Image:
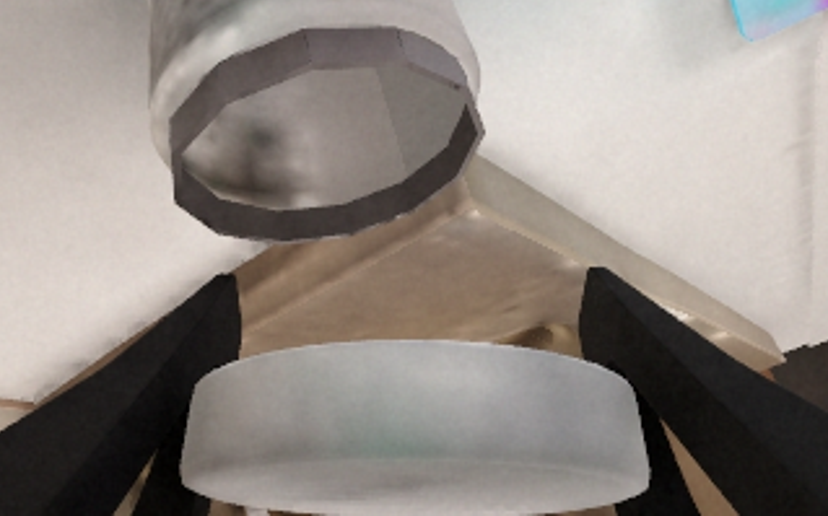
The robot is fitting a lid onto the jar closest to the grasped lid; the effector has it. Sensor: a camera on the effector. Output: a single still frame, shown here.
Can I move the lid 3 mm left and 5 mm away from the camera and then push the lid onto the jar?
Not yet. That move goes the wrong way. Tilt the lid's rear end 14° right, pivoting on its leading end. Move the lid 3 mm left and 5 mm toward the camera. Then slide it straight on.

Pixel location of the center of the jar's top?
(334, 167)

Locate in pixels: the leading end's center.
(411, 407)

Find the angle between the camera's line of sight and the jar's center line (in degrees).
57°

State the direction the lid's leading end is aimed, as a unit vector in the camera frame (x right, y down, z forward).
[0.01, -0.79, 0.61]

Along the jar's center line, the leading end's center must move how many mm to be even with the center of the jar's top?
39 mm

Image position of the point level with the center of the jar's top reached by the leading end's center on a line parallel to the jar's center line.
(356, 177)

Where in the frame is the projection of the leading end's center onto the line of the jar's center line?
(386, 405)

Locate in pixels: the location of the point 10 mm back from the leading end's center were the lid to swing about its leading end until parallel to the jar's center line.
(430, 486)
